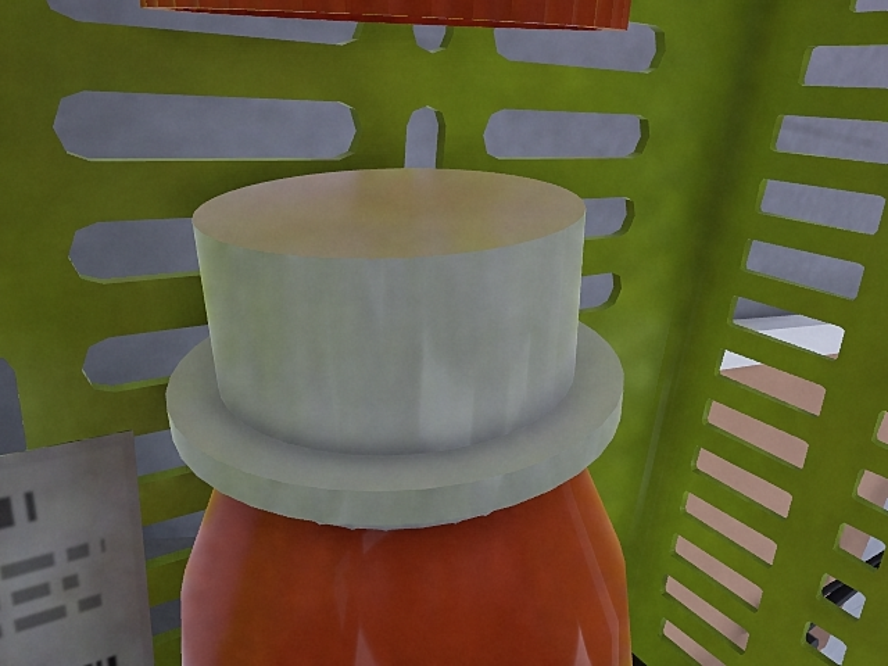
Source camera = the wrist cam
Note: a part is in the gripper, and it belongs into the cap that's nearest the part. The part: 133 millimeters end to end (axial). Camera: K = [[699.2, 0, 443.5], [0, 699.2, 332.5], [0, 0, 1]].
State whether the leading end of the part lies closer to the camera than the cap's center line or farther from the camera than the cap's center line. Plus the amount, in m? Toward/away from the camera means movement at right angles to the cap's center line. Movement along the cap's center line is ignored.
Can't tell exactly from this view: somewhere between 0.023 m closer and 0.007 m farther. A closer look or another angle would help.
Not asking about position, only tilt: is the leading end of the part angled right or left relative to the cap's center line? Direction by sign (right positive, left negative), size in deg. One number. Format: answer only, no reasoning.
-3
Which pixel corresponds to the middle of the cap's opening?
(390, 20)
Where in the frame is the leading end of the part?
(392, 202)
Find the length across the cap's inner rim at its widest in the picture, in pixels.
435 px
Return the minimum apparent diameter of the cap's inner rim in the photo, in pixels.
8 px
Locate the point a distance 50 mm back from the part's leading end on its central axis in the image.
(409, 624)
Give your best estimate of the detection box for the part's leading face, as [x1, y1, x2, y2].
[192, 168, 586, 258]
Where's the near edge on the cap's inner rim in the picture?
(390, 15)
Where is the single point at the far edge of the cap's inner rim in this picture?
(391, 23)
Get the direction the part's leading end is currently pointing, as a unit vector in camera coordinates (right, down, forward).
[-0.01, -0.92, -0.39]
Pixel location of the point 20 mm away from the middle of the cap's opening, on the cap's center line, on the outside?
(388, 247)
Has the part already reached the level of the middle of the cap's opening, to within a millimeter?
no
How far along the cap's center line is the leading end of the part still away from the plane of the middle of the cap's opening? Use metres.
0.015 m
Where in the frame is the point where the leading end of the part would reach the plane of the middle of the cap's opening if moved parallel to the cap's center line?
(394, 19)
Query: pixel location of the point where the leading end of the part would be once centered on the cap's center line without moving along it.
(389, 194)
